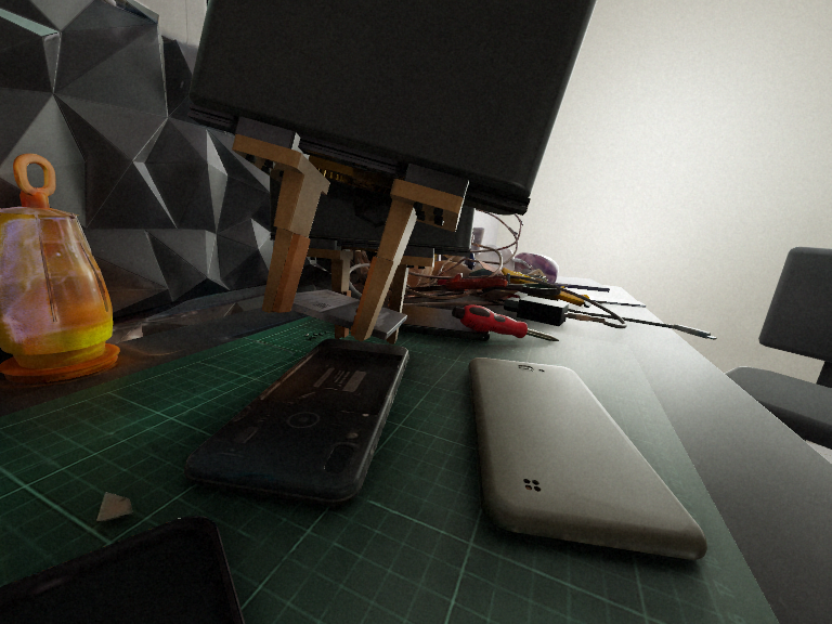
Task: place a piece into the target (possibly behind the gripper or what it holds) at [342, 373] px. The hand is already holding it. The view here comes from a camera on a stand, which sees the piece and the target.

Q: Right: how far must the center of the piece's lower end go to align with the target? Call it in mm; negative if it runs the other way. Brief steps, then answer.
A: Bottom at (349, 313), target at (342, 373)
Gap along the axis ≈ 38.5 mm
Pushed straight in, it lands at (347, 373)
Its miss has a component of 5.2 px right
Scale that way ≈ 1.67 px/mm
Offset = 5.2 / 1.67 = 3.1 mm
Final answer: -3.1
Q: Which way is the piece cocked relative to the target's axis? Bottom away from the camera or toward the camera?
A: toward
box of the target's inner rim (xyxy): [257, 345, 403, 415]
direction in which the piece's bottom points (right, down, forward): [-0.29, 0.95, 0.13]
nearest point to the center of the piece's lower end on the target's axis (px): (344, 312)
